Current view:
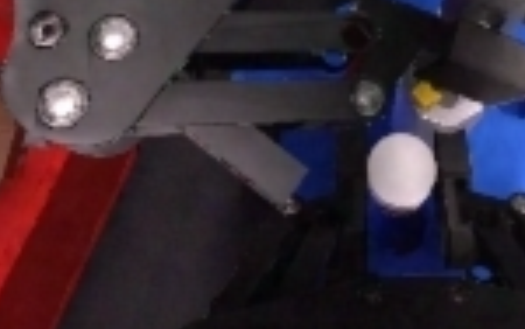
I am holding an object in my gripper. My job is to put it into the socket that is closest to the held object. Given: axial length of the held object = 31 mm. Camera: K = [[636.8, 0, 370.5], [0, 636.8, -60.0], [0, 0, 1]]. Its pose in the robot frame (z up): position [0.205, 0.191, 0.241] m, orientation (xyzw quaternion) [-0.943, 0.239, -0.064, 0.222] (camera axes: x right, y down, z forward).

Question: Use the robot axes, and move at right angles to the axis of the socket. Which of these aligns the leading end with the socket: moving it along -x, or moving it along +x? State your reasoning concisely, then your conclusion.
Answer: Move right ≈ 1.5 mm, along [0.88, -0.48, 0.00]
Move down in the image ≈ 9.9 mm, along [-0.48, -0.88, 0.00]
x: 1.5 × 0.88 + 9.9 × -0.48 = -3.4 mm
So: -x
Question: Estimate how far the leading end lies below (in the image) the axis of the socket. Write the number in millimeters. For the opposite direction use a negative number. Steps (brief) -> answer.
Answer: Leading end at [397, 184], socket at [400, 222]
Gap along the axis ≈ 12.7 mm
Pushed straight in, it lands at [395, 188]
Its miss has a component of 33.9 px up in the image
Scale that way ≈ 3.42 px/mm
Offset = 33.9 / 3.42 = 9.9 mm
So: -9.9
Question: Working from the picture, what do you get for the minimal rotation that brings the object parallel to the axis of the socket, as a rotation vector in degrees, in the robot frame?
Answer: [1, 0, 0]
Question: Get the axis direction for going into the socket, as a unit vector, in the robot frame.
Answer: [0.00, 0.00, -1.00]
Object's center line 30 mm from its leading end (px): [401, 169]
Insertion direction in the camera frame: [-0.01, 0.45, 0.89]
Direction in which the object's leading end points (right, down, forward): [0.00, 0.47, 0.88]
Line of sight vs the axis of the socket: 4 degrees
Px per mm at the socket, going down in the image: 3.5
